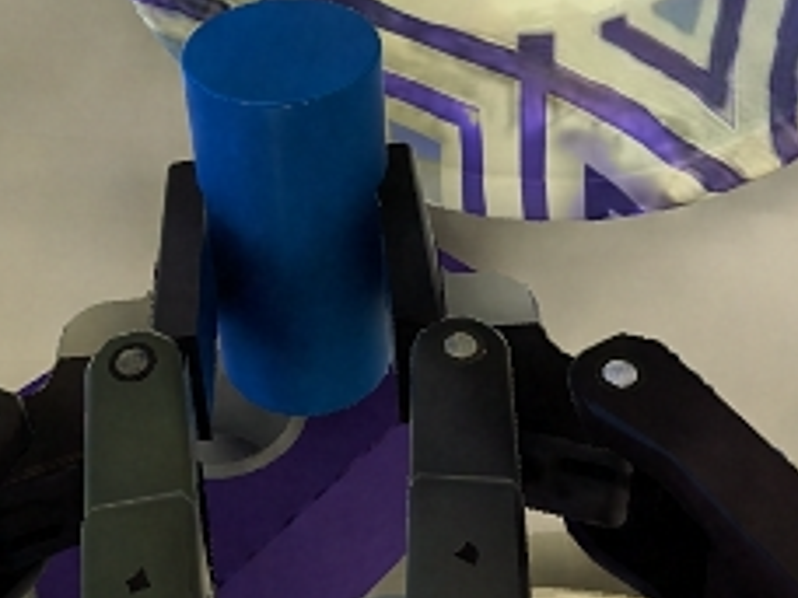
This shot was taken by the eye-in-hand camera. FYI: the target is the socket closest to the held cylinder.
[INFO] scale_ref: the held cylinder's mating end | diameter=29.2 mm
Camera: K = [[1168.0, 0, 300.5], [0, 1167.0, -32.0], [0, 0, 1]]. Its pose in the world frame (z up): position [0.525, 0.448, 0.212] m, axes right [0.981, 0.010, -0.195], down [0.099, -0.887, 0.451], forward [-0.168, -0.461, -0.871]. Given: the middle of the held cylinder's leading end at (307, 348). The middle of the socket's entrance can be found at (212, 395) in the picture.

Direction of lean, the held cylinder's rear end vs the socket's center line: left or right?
left

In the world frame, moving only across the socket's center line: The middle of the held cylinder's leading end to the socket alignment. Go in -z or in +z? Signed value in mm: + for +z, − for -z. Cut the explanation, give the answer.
-3.0

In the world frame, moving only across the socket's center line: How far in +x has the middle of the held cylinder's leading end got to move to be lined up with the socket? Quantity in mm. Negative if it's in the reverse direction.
-17.2

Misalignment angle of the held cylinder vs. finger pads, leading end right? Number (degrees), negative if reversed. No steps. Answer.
0
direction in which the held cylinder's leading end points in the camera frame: [0.07, 0.88, 0.47]

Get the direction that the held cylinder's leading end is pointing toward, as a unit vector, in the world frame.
[0.08, -1.00, -0.03]
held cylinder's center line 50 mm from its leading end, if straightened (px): (323, 102)

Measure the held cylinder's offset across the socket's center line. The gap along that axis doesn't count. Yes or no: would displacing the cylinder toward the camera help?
No
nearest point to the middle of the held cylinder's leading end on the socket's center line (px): (213, 317)
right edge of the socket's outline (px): (295, 398)
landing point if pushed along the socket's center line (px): (302, 426)
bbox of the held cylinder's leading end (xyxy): [222, 287, 394, 418]

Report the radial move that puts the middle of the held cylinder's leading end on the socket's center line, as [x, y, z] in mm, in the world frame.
[-17.2, 0.6, -3.0]
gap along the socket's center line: 18.9 mm
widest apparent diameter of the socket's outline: 166 px
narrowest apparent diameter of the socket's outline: 130 px

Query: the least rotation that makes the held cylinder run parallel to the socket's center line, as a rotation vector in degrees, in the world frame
[-2, 0, -6]
